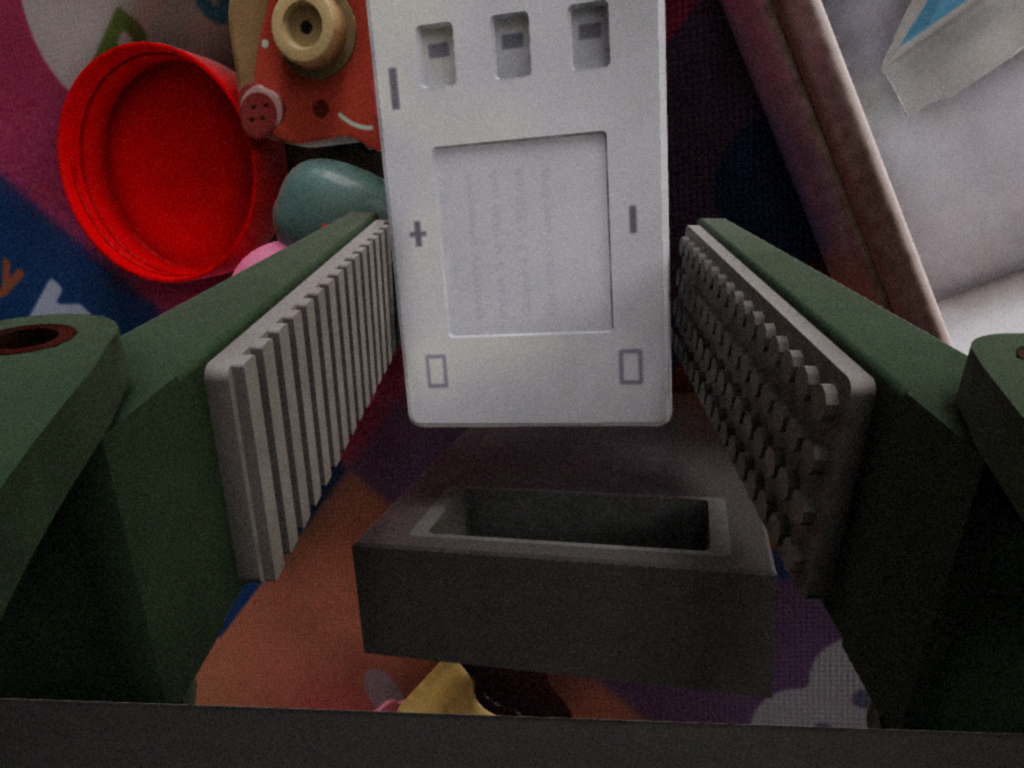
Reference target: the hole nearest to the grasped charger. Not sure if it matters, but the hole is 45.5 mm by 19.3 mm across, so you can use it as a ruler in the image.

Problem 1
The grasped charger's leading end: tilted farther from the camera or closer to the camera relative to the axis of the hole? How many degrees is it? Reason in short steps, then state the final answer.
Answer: Leading end at (543, 413)
50 mm back along its center line: (526, 115)
If it were straight, that would be at (530, 114)
The difference has a component of 0.8 px farther from the camera
At about 0.8 px/mm, that's 0.8 / 0.8 = 1.0 mm
Its tail end leans asin(1.0 / 50) = 1° that way, so its leading end points closer to the camera
Answer: closer, 1°
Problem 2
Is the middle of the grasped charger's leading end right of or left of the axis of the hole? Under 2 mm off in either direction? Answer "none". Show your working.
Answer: Leading end at (543, 413), hole at (571, 516)
Gap along the axis ≈ 16.1 mm
Pushed straight in, it lands at (547, 498)
Its miss has a component of 23.2 px left
Scale that way ≈ 5.65 px/mm
Offset = 23.2 / 5.65 = 4.1 mm
Answer: left
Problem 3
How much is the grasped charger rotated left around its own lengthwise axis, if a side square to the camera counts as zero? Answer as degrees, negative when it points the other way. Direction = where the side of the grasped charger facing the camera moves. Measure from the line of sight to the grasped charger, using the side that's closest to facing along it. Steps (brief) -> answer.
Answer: Across its leading end, its midline runs from (426, 414) to (671, 412)
Square to the camera, that would run from (420, 420) to (668, 406)
So it's rolled about 11° left
Answer: 11
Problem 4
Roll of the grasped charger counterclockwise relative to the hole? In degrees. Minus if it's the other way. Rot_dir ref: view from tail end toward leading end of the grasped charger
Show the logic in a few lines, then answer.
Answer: Across its leading end, its midline runs from (426, 414) to (671, 412)
Matched to the hole, that would run from (427, 413) to (670, 413)
So it's rolled about 2° counterclockwise
Answer: 2
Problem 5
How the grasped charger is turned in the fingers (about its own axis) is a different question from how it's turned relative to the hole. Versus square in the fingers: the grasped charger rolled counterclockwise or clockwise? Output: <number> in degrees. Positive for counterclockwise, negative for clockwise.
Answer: -10
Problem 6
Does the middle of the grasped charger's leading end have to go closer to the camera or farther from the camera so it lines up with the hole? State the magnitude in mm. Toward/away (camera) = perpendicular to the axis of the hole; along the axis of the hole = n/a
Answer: closer, 7.8 mm
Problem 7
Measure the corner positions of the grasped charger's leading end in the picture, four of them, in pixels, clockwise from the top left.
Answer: (409, 429), (441, 402), (670, 399), (671, 428)
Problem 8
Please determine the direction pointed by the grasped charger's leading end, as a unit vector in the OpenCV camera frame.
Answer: [0.07, 0.97, 0.22]
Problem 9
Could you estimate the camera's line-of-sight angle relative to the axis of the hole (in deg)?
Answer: 65°
